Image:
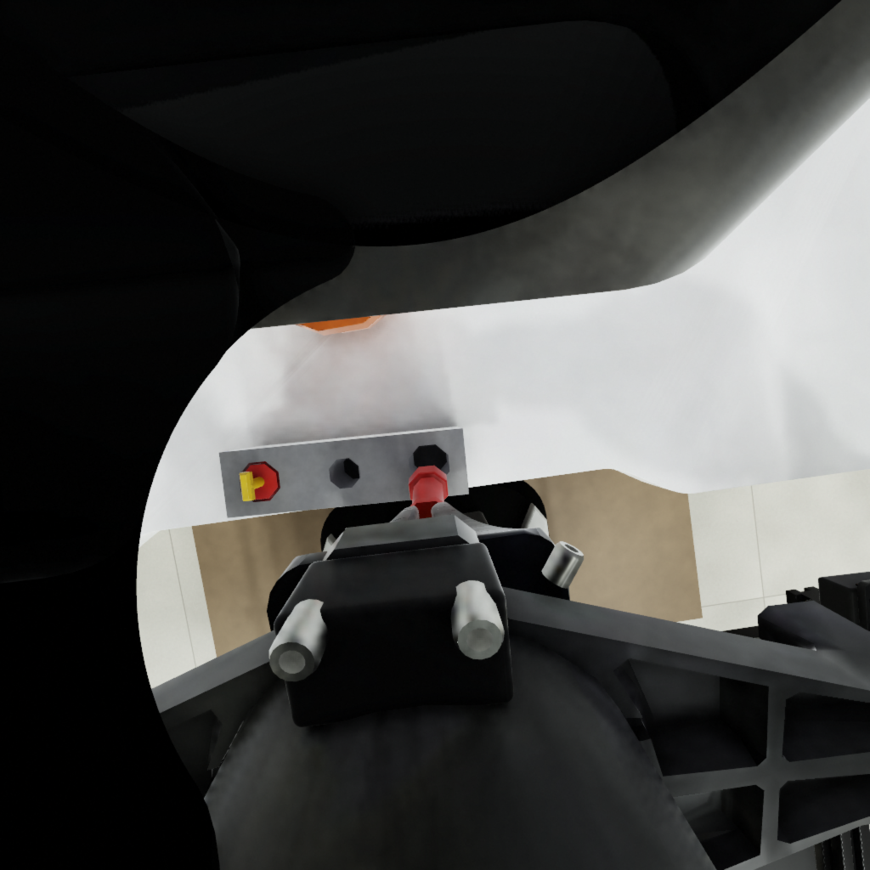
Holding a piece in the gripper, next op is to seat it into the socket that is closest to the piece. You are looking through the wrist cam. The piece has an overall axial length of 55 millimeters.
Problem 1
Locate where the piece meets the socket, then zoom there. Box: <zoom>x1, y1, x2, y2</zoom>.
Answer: <zoom>370, 420, 500, 550</zoom>
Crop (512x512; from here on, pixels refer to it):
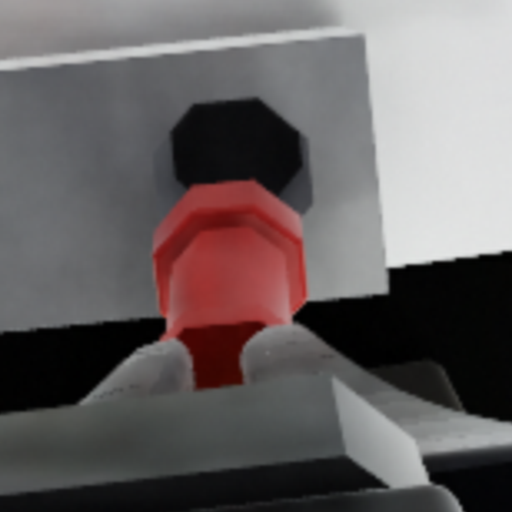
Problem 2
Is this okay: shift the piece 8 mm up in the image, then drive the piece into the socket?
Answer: Not yet. Tilt the piece's tail end 13 deg up in the image, pivoting on its leading end. Then make that move, and push it straight in.
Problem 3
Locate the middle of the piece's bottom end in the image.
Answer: x=230, y=247
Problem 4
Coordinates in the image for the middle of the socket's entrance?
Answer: x=233, y=178
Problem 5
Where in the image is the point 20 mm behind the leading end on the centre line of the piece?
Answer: x=231, y=317
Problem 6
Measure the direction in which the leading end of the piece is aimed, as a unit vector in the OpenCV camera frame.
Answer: [-0.02, -0.28, 0.96]
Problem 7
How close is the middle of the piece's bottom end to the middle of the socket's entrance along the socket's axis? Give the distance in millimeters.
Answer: Can't tell exactly from nearly end-on: roughly 0 to 15 mm. A look from the side would help.
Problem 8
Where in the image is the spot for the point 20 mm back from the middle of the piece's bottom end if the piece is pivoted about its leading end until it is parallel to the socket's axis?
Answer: x=227, y=279
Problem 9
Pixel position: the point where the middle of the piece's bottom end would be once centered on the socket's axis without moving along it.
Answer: x=232, y=187
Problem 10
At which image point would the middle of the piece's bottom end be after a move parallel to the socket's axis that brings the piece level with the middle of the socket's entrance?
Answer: x=231, y=236
